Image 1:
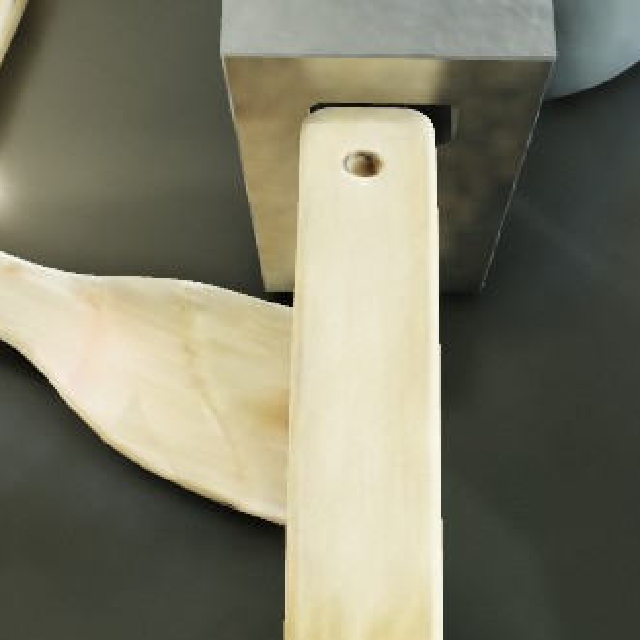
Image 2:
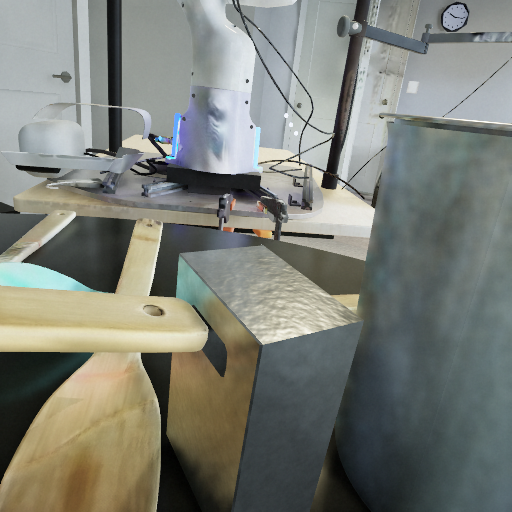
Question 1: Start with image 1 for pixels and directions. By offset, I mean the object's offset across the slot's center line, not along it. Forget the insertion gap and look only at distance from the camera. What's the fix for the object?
Move it away from the camera.

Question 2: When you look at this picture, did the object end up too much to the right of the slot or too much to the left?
left

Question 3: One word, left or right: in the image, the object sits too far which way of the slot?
left

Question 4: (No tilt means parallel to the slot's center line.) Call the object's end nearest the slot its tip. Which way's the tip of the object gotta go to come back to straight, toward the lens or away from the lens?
Toward
